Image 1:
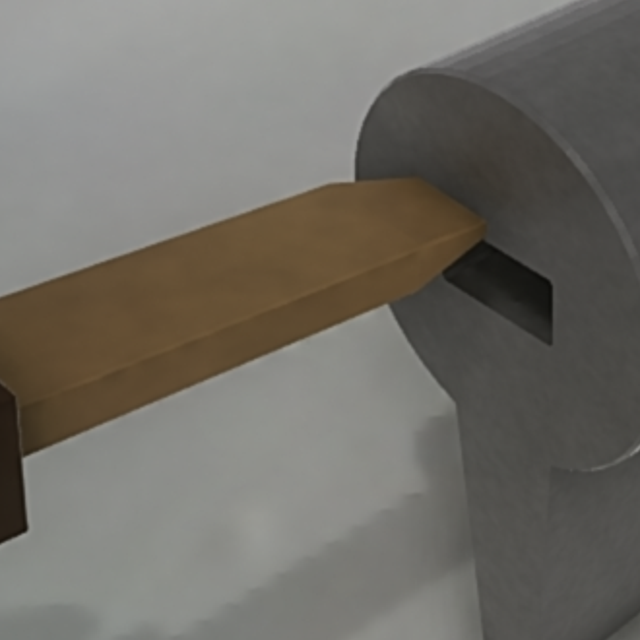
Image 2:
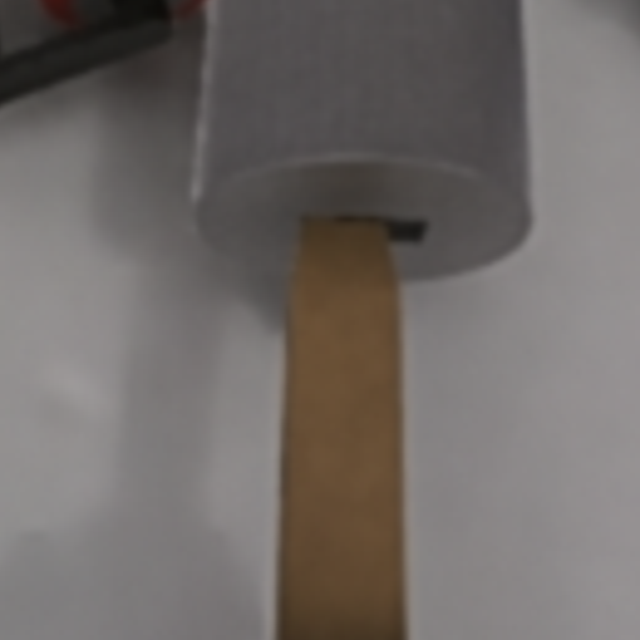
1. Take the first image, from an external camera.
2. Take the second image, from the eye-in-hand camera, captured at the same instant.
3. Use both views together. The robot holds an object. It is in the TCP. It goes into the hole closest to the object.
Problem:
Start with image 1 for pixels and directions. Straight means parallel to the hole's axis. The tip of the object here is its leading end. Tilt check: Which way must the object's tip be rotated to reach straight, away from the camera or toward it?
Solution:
The tip must be rotated 5° toward the camera.
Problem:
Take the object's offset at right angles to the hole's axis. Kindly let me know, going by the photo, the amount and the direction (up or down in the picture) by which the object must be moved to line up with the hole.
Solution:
Down, 7.6 mm
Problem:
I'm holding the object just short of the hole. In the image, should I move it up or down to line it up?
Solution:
down
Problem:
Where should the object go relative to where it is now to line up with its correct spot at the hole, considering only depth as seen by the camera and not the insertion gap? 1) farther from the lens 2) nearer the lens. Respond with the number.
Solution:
1
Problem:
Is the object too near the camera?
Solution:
Yes
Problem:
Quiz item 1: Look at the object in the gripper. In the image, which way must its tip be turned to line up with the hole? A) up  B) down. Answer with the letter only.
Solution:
A
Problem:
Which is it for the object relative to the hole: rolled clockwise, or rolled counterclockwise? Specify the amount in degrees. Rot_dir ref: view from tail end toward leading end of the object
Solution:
3° clockwise
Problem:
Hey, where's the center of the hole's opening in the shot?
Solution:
(495, 280)
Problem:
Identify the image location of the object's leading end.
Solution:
(453, 206)
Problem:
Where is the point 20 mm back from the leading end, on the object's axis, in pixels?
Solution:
(262, 278)
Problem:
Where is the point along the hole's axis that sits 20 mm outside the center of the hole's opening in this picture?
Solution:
(317, 379)
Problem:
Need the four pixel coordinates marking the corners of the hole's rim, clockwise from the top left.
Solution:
(439, 213), (552, 282), (552, 348), (442, 278)
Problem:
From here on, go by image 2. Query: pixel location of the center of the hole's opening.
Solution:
(362, 229)
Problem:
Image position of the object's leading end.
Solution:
(343, 221)
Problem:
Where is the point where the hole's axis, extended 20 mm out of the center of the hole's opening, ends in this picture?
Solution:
(360, 401)
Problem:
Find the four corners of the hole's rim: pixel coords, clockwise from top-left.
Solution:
(302, 214), (429, 220), (421, 243), (298, 237)
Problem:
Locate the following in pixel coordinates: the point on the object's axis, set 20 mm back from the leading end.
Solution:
(341, 396)
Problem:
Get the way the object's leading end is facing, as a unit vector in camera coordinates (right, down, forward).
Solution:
[0.00, -0.79, 0.61]
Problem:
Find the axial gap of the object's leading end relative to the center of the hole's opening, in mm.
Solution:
2.2
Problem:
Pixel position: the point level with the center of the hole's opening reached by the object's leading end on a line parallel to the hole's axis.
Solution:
(343, 203)
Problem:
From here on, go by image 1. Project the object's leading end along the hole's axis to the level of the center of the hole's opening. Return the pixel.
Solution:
(471, 196)
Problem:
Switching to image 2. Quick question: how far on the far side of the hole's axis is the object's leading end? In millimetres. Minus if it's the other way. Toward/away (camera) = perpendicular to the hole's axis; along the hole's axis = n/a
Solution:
-7.9
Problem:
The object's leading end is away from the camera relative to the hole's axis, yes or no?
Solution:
No
